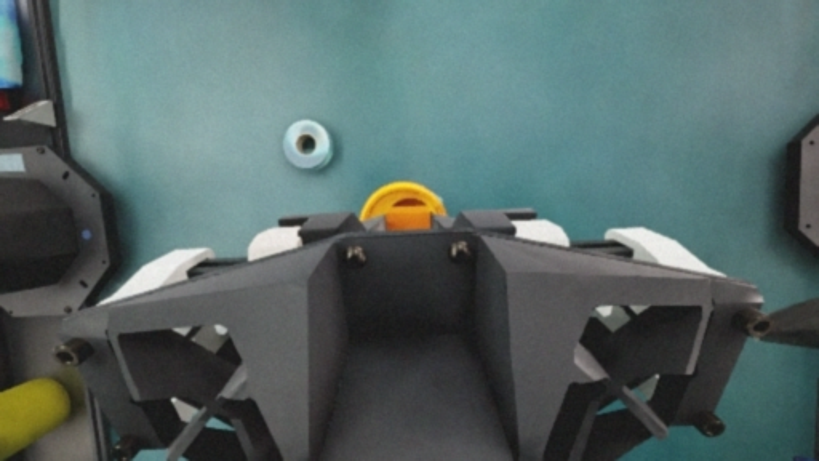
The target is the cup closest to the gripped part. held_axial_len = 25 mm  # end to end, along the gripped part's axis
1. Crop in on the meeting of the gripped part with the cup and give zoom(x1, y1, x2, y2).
zoom(320, 150, 480, 310)
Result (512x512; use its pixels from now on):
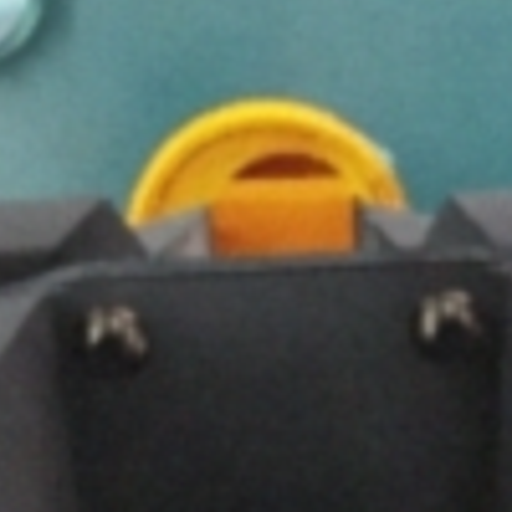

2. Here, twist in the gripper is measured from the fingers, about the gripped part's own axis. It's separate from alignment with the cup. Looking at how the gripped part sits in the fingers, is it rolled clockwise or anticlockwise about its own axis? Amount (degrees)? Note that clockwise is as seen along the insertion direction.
0°

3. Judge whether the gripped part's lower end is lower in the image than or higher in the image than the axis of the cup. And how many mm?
2 mm higher

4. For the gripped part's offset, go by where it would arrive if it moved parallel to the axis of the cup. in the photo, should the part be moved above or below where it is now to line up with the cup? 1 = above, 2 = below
2

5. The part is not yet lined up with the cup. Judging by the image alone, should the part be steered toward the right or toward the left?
Toward the left

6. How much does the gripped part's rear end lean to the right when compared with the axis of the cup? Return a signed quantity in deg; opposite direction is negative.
3

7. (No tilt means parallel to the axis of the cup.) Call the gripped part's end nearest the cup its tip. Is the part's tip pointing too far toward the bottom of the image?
No

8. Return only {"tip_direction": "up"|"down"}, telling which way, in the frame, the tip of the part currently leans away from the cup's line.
{"tip_direction": "up"}

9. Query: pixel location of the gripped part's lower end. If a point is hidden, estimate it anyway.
(286, 239)

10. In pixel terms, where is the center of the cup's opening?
(265, 248)

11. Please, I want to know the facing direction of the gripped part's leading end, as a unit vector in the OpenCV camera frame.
[0.02, -0.21, 0.98]

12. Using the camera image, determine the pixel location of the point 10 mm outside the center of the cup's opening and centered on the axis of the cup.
(260, 251)

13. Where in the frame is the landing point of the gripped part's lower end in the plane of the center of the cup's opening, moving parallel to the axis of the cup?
(288, 238)
